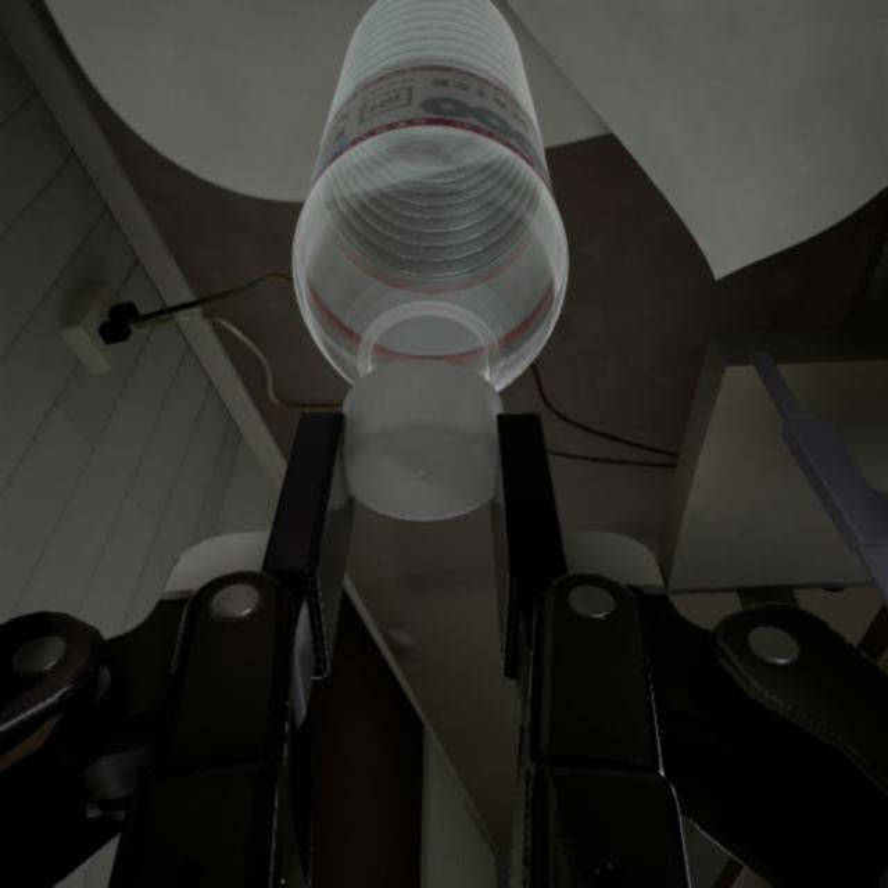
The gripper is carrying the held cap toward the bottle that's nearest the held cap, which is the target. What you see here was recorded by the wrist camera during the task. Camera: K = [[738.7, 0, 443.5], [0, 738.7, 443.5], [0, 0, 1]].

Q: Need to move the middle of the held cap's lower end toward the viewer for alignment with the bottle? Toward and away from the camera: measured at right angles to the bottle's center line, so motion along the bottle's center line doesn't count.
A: No
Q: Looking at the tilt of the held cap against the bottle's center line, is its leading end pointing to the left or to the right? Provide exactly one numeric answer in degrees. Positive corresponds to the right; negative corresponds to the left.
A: -1
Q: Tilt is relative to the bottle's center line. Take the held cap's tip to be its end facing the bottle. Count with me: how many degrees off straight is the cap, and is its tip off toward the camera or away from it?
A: 7 degrees, toward the camera.
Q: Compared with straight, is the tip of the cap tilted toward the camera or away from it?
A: The tip is tilted 7° toward the camera.
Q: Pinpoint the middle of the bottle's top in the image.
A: [429, 365]
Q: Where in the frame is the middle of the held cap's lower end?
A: [423, 417]
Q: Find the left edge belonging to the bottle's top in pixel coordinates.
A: [357, 363]
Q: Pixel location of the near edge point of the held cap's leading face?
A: [424, 358]
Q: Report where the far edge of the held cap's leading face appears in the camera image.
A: [422, 466]
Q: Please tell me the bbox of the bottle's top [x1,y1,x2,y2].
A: [357, 304, 500, 419]
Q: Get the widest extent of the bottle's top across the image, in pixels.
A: 143
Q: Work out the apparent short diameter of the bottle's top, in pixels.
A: 114
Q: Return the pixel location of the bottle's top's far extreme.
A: [427, 419]
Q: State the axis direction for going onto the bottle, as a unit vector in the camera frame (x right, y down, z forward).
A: [0.00, -0.69, 0.72]
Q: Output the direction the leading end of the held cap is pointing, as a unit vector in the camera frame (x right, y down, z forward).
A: [-0.01, -0.77, 0.64]
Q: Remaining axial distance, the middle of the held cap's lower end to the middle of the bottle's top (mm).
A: 23.7 mm
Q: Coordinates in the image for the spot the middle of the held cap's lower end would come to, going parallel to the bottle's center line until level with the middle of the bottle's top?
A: [425, 336]
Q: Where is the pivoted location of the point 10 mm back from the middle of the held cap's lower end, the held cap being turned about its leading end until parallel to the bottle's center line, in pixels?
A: [422, 458]
